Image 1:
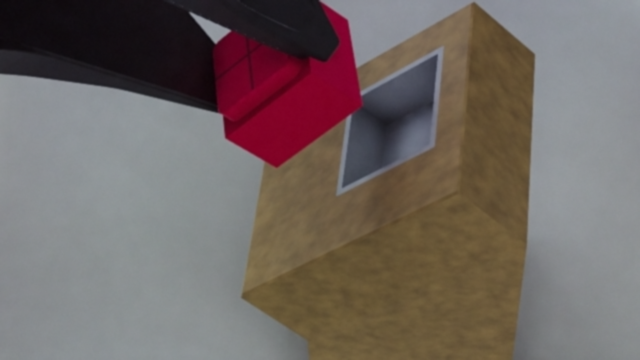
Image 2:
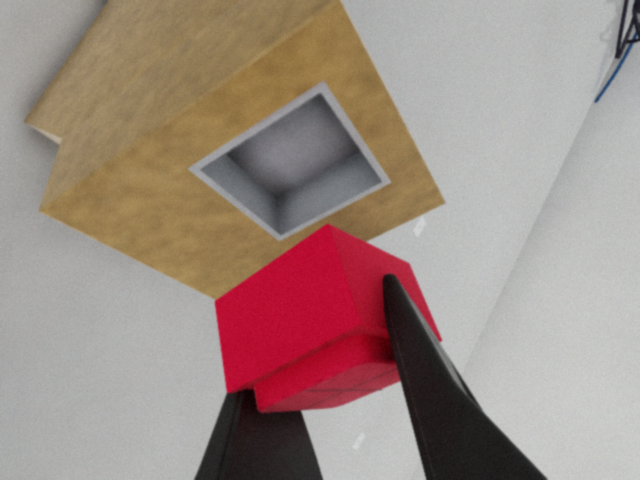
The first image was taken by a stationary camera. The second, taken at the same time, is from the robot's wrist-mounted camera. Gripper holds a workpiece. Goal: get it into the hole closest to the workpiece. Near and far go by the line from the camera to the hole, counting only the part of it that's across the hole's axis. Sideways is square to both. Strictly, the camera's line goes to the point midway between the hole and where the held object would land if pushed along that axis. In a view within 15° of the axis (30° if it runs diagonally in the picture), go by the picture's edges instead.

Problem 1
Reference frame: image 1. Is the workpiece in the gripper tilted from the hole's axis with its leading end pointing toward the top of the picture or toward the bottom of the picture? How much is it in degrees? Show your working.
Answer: Leading end at (312, 93)
20 mm back along its center line: (259, 60)
If it were straight, that would be at (259, 53)
The difference has a component of 5.4 px toward the bottom of the picture
At about 3.82 px/mm, that's 5.4 / 3.82 = 1.4 mm
Its back end leans asin(1.4 / 20) = 4° that way, so its leading end points toward the top of the picture
So: 4° up
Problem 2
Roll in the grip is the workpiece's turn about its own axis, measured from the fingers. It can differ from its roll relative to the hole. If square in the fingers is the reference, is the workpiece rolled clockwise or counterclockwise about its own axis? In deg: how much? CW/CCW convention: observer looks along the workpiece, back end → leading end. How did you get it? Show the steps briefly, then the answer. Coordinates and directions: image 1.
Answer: Across its leading end, its midline runs from (271, 124) to (355, 61)
Square in the fingers, that would run from (271, 116) to (356, 69)
So it's rolled about 10° counterclockwise
So: 10° counterclockwise
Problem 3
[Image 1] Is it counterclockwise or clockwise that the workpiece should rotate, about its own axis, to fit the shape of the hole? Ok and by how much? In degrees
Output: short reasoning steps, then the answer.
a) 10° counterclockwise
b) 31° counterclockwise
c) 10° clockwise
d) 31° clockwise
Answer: Across its leading end, its midline runs from (271, 124) to (355, 61)
Matched to the hole, that would run from (271, 116) to (356, 70)
So it's rolled about 10° counterclockwise
So: c
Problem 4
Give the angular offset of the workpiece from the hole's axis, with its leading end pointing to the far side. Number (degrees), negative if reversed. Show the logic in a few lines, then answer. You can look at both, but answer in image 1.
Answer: If it were straight, the workpiece would be seen about 61° from end-on
It's seen about 55° from end-on
Its back end leans 61 - 55 = 6° to the near side, so its leading end points to the far side
So: +6
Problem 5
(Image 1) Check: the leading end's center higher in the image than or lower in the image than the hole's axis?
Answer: Lower
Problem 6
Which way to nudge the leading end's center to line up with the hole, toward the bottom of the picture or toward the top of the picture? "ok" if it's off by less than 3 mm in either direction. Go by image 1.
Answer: Up
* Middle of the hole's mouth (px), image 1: (389, 121)
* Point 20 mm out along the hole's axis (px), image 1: (340, 82)
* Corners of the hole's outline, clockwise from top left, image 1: (353, 100), (438, 53), (429, 143), (341, 188)
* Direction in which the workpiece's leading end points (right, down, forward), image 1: [0.69, 0.40, 0.60]
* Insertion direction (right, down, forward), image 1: [0.70, 0.50, 0.51]
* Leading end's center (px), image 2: (316, 280)
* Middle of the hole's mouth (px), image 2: (297, 176)
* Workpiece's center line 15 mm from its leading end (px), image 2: (335, 345)
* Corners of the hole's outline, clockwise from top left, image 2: (199, 169), (320, 92), (382, 181), (280, 235)
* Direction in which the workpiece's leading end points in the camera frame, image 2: [-0.25, -0.82, 0.51]
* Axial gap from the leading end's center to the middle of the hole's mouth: 26.2 mm
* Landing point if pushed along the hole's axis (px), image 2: (299, 196)
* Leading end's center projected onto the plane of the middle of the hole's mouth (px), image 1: (378, 143)
